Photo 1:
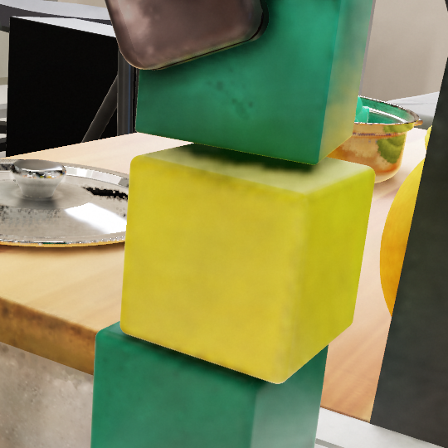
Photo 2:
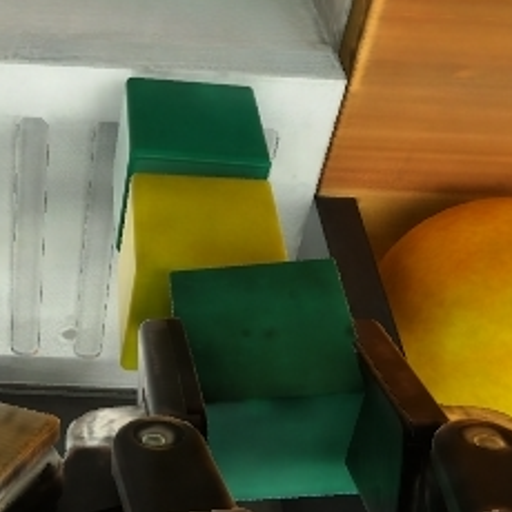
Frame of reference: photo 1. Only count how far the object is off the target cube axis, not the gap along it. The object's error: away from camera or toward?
Away from the camera.

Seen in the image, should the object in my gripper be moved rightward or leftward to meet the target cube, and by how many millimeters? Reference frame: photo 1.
Rightward, 2 mm

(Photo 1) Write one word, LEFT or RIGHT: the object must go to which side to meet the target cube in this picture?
RIGHT
